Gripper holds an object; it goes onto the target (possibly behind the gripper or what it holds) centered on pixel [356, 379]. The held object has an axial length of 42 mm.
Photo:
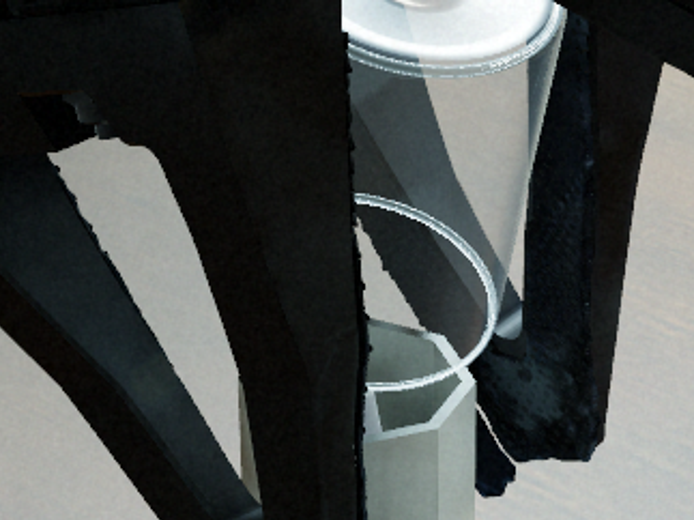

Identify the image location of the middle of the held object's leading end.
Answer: (354, 291)
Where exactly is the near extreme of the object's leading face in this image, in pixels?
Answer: (351, 391)
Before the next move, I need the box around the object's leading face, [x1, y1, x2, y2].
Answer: [209, 195, 497, 392]
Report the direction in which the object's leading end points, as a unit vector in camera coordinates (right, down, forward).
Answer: [-0.16, 0.70, 0.70]
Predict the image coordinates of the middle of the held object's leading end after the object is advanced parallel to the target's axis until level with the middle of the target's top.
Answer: (355, 383)
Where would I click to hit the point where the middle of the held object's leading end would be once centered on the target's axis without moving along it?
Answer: (355, 287)
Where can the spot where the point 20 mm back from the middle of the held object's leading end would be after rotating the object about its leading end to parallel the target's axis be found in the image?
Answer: (351, 125)
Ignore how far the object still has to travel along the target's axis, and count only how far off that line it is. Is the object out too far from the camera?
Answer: No
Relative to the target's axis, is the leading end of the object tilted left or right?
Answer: Left
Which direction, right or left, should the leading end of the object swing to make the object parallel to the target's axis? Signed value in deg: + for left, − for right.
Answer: -9
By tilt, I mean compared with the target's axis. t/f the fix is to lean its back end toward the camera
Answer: false
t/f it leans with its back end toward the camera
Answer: true
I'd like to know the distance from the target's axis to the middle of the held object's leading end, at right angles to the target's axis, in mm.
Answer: 0.7
